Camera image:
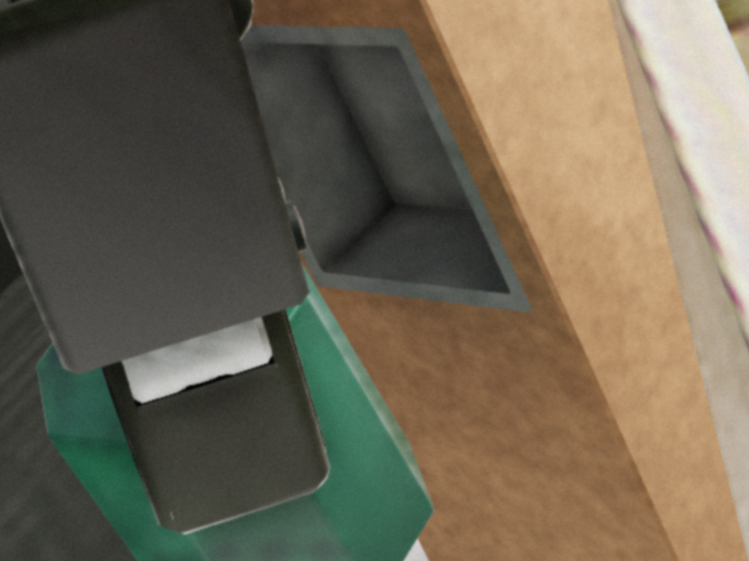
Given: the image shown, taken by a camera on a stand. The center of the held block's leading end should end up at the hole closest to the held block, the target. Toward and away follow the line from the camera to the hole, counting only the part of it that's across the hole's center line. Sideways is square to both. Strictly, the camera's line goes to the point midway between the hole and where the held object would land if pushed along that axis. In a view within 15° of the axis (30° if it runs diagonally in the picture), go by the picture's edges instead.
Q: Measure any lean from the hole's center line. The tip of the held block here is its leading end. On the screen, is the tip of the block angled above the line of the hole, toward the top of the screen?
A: Yes

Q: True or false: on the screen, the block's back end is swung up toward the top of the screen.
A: False

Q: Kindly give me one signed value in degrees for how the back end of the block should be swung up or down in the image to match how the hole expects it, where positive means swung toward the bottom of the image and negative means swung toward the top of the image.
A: -9°

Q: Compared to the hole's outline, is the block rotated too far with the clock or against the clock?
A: with

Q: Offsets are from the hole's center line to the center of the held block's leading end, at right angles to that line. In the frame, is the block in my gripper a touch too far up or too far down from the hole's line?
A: down

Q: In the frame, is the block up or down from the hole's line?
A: It's down from the line in the frame.
